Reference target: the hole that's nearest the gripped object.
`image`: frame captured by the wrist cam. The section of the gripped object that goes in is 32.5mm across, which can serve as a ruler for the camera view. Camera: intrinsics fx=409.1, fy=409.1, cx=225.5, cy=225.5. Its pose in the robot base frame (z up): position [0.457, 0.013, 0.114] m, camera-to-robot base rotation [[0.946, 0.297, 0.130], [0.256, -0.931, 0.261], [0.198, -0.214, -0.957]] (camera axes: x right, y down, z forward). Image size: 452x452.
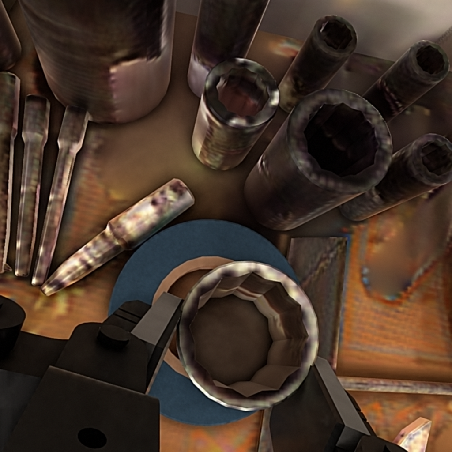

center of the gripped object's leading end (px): (225, 339)
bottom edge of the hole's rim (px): (211, 371)
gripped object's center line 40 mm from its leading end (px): (249, 331)
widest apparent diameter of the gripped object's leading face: 103 px
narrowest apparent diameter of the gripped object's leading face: 97 px
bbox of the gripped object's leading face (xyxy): [176, 290, 273, 392]
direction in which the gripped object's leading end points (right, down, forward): [-0.14, 0.31, 0.94]
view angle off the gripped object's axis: 8°
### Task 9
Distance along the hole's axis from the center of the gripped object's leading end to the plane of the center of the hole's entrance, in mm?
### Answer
Can't tell exactly when looking along the axis: probably 0 to 12 mm. A look from the side would help.
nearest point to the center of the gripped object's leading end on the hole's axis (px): (214, 317)
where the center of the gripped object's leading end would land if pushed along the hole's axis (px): (223, 339)
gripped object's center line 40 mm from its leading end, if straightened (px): (259, 348)
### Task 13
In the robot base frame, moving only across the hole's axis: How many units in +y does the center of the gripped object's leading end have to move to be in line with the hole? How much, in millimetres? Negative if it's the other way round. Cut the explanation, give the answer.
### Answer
6
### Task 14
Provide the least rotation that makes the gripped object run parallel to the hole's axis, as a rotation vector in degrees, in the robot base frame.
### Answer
[4, 5, 0]
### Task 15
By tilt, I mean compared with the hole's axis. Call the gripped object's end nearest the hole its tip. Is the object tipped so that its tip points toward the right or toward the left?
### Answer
Its tip points toward the right.
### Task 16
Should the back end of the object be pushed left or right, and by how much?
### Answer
Right, 3°
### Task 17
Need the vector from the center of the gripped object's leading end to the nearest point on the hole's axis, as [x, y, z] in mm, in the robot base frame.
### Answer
[-5.7, 5.9, 0.0]
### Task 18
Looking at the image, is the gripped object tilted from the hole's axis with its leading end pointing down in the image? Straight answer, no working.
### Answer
yes
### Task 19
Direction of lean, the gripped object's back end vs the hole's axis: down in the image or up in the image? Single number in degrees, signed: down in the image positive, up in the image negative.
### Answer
-6
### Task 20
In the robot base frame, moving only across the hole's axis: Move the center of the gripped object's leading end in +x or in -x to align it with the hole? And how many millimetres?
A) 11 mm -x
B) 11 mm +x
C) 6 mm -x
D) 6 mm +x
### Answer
C
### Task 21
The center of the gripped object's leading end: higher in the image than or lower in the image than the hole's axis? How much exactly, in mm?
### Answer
lower, 7 mm
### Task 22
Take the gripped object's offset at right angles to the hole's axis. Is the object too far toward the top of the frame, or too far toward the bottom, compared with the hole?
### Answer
Too far toward the bottom
